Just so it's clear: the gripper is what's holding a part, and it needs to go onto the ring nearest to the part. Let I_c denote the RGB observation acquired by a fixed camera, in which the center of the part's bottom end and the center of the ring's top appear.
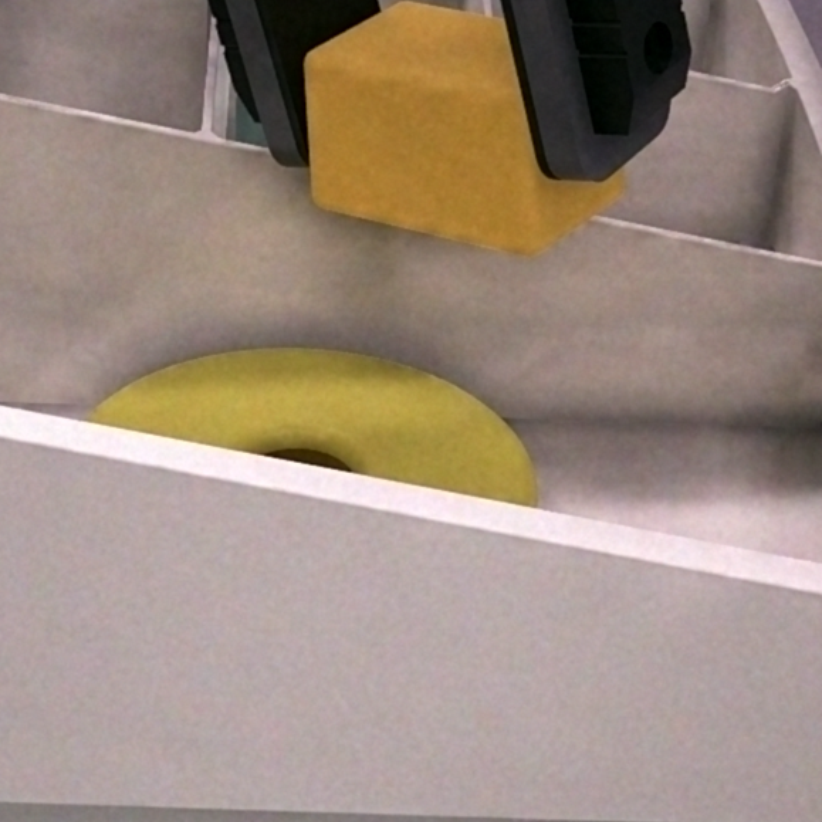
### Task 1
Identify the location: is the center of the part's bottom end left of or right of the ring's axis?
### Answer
Right
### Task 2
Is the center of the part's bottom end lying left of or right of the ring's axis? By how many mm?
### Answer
20.7 mm right
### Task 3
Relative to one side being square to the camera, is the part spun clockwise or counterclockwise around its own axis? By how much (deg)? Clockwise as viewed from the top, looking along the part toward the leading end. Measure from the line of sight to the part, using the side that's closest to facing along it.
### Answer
34° clockwise
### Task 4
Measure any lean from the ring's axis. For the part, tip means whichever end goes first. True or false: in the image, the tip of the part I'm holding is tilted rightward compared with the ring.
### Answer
True
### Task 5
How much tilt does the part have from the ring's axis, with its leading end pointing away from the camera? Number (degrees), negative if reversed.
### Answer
-4
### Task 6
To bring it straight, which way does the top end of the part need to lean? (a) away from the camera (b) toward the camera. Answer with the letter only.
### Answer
b
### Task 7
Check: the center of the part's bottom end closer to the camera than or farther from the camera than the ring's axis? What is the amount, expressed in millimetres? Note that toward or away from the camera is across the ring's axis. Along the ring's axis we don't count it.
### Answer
15.4 mm farther
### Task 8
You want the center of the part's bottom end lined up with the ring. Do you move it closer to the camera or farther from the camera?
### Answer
Closer
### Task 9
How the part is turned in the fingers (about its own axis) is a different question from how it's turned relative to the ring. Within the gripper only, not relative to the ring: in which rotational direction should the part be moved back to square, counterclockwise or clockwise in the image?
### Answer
Clockwise
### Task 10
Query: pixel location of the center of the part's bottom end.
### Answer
(467, 204)
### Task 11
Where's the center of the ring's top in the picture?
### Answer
(299, 463)
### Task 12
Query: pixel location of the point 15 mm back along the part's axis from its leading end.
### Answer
(464, 98)
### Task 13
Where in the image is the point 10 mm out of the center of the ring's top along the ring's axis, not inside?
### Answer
(301, 401)
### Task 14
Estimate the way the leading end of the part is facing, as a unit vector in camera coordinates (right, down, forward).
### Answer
[0.06, 0.86, 0.51]
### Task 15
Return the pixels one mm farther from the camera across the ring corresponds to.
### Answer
4.0
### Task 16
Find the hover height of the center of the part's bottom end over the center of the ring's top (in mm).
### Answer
32.9
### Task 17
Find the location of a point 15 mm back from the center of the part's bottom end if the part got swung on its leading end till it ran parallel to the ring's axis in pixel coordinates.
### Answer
(475, 102)
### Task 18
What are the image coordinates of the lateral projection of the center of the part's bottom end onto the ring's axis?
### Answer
(307, 251)
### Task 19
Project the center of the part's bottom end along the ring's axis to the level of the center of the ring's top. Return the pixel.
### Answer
(452, 412)
